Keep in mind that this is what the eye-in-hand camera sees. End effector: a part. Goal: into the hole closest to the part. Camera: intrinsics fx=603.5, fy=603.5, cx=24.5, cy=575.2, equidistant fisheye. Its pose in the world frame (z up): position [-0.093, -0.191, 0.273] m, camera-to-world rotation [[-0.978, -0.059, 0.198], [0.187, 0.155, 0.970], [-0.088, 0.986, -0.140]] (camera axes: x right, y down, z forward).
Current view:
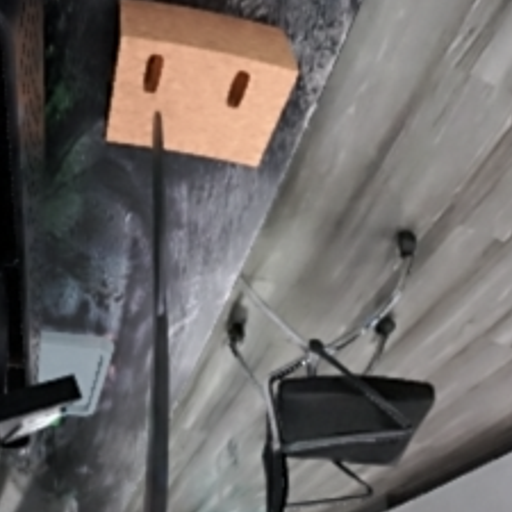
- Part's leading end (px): x=156, y=115
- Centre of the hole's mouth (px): x=152, y=74
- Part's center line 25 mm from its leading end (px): x=157, y=154
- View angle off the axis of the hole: 34°
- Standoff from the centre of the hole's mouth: 29 mm
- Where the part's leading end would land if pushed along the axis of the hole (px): x=153, y=77
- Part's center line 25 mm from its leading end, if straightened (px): x=158, y=154
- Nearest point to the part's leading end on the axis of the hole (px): x=155, y=112
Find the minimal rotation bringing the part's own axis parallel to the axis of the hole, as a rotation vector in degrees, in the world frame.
[0, 0, 0]
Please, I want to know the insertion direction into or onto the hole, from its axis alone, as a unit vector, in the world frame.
[0.00, 0.00, -1.00]
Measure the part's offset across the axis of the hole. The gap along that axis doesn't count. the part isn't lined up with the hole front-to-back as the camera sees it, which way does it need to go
forward, toward the camera
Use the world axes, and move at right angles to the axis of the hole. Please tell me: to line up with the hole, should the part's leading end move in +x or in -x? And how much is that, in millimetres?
0 mm
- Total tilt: 0°
